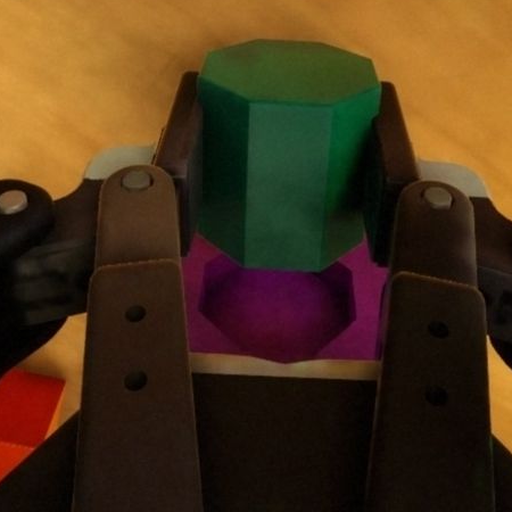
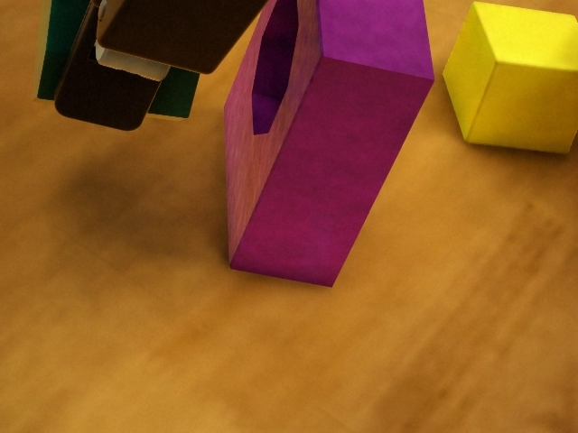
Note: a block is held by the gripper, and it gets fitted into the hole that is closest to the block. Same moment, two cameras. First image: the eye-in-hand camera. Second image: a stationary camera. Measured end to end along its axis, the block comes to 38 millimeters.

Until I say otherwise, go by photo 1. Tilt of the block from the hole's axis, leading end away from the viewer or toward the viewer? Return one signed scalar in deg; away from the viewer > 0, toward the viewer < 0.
-5

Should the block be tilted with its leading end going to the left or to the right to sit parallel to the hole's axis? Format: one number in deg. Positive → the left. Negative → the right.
1

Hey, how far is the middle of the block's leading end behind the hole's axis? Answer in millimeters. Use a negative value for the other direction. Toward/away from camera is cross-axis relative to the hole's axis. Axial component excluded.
0.5

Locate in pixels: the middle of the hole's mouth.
(278, 289)

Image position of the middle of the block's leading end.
(281, 219)

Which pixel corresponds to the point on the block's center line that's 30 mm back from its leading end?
(288, 101)

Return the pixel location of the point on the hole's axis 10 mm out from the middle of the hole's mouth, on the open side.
(281, 258)

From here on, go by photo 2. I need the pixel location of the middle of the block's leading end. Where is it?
(193, 46)

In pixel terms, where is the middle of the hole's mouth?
(274, 60)

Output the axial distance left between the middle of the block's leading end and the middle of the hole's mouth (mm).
21.3 mm

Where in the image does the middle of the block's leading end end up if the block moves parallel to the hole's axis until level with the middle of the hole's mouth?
(273, 63)

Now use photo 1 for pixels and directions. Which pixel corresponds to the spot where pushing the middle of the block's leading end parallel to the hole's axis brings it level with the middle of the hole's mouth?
(277, 288)

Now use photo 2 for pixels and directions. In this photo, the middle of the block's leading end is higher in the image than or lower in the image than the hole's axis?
Lower
